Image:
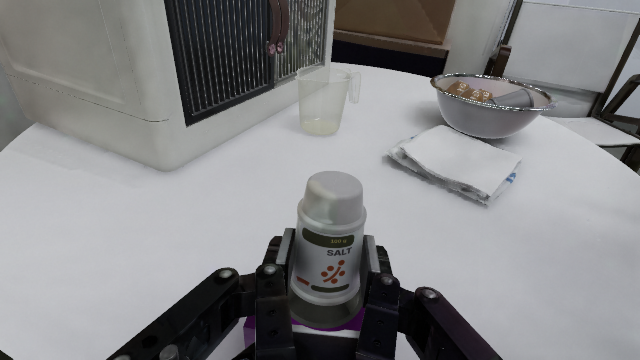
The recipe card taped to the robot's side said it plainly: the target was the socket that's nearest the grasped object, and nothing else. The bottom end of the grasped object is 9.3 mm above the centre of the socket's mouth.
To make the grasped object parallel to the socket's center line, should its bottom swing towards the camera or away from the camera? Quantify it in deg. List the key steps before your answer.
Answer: If it were straight, the grasped object would be seen about 39° from end-on
It's seen about 46° from end-on
Its back end leans 46 - 39 = 7° away from the camera, so its bottom points towards the camera
=> away, 7°
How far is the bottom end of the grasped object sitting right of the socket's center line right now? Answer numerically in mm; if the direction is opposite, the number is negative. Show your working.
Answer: Bottom at [324, 277], socket at [321, 287]
Gap along the axis ≈ 9.3 mm
Pushed straight in, it lands at [322, 287]
Its miss has a component of 1.8 px right
Scale that way ≈ 1.57 px/mm
Offset = 1.8 / 1.57 = 1.1 mm
=> 1.1
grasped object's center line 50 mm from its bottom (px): [332, 209]
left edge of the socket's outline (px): [282, 281]
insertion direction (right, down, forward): [-0.08, 0.83, 0.55]
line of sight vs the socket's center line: 38°
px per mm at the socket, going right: 1.6
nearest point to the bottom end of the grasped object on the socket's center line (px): [322, 277]
